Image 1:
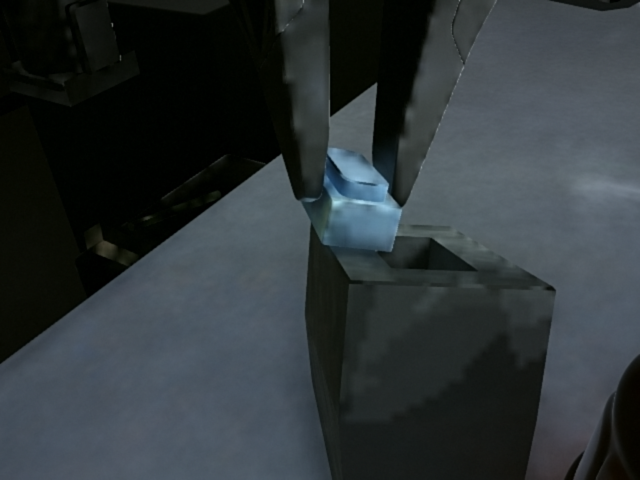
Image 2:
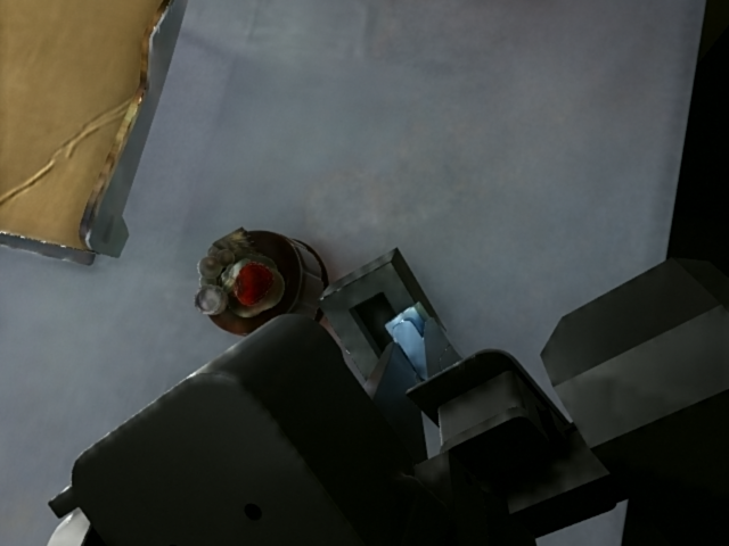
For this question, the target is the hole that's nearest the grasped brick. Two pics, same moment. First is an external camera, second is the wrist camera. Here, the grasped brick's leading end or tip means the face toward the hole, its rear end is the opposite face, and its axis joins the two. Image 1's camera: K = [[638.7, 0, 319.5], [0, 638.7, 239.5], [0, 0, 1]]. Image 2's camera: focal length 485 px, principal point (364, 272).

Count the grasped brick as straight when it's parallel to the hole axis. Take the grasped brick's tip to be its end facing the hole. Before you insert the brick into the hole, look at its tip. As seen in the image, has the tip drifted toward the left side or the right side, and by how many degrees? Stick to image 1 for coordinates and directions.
The left side, 8.7 degrees
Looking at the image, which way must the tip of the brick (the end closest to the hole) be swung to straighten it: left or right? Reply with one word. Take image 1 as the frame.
right
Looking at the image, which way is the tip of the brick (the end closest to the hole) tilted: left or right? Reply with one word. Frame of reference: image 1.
left
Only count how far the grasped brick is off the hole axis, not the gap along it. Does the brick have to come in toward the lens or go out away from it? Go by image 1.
in
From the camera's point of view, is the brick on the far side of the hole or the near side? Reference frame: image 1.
The far side
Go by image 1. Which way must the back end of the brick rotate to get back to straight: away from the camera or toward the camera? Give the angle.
Away from the camera, 9.2°
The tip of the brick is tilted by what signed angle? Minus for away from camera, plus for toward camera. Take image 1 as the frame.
-9.2°
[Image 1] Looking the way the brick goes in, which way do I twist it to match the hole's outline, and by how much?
Clockwise, 6.1°
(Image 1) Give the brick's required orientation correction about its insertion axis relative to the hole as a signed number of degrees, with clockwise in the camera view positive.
6.1°
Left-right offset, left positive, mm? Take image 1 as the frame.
17 mm
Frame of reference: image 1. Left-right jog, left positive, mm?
-17 mm
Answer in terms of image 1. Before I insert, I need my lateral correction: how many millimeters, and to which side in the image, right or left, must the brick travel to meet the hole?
17 mm, right
